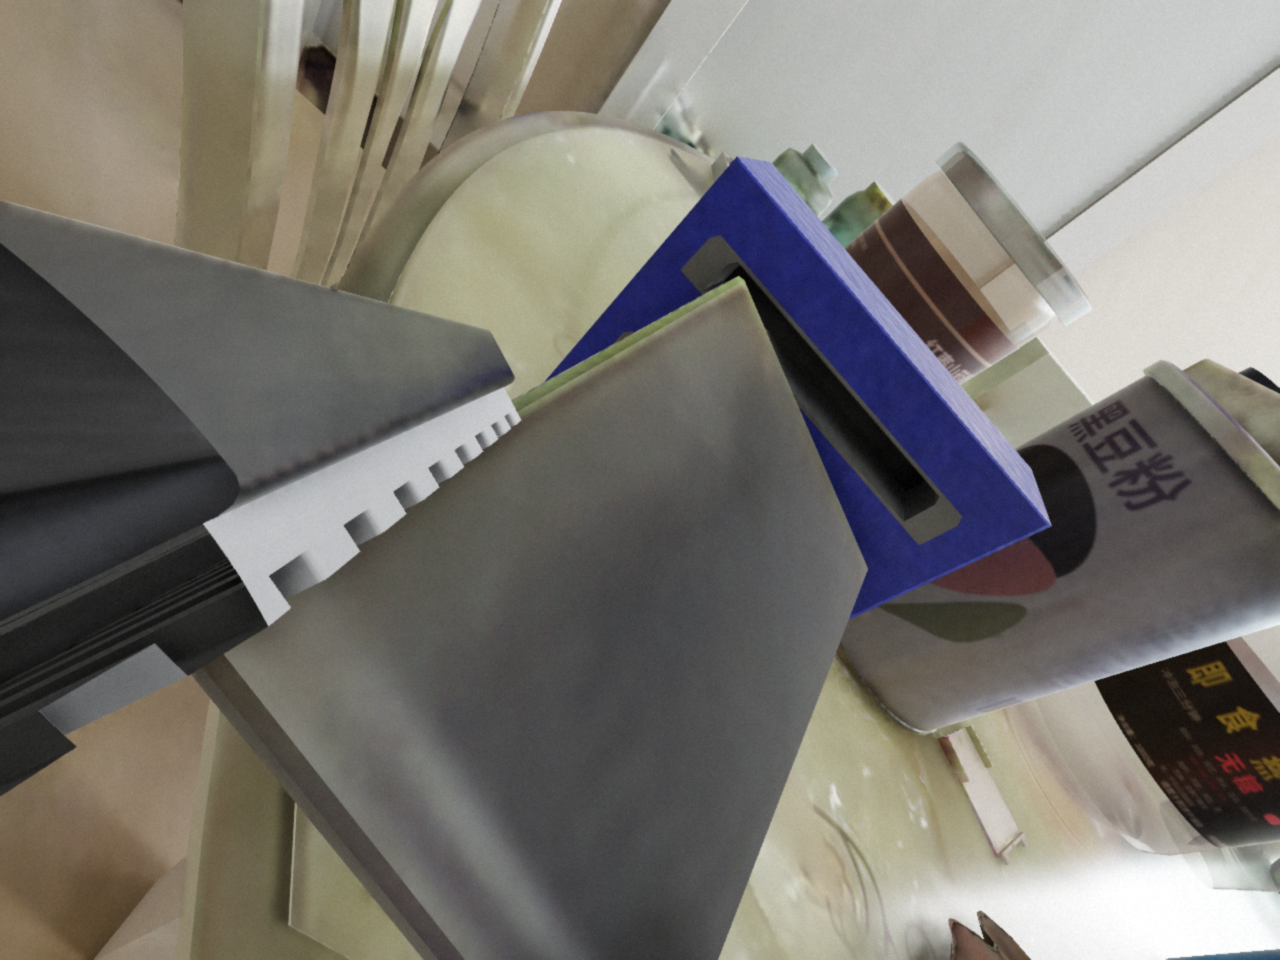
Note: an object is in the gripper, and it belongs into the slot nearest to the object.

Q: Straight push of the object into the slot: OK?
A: Not yet. Tilt the object's back end 4° to the right and 7° toward the viewer, pivoting on its leading end. Turn it 18° anticlockwise, as seen from its back end. Move the object 4 mm toward the viewer. Then push it straight in.

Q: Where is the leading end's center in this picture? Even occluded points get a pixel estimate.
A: (797, 436)

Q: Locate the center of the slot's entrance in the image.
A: (821, 394)

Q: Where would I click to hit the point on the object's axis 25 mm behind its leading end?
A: (755, 492)

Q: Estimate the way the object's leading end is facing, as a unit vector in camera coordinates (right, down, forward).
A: [0.51, -0.47, 0.72]

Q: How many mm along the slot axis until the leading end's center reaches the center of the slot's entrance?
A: 19 mm

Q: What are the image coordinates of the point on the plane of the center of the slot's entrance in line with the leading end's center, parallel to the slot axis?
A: (812, 409)

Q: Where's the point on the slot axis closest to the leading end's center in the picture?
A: (807, 419)

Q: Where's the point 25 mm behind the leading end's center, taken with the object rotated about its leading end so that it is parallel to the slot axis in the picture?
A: (771, 484)
